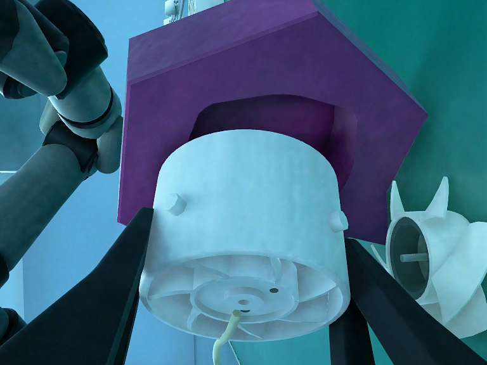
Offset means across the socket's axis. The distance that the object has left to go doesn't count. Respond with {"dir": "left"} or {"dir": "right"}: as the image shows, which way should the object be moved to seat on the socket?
{"dir": "right"}

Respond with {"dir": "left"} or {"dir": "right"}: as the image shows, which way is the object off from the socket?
{"dir": "left"}

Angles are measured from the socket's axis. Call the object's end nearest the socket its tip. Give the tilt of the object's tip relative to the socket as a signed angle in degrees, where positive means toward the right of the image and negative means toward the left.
+12.1°

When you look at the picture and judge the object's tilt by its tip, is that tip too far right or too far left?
The tip is too far right.

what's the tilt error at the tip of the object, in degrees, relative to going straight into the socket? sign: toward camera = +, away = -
+7.9°

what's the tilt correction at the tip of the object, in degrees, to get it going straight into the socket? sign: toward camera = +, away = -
-7.9°

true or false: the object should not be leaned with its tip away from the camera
false

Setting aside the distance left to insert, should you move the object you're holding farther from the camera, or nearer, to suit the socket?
Farther

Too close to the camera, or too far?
Too close.
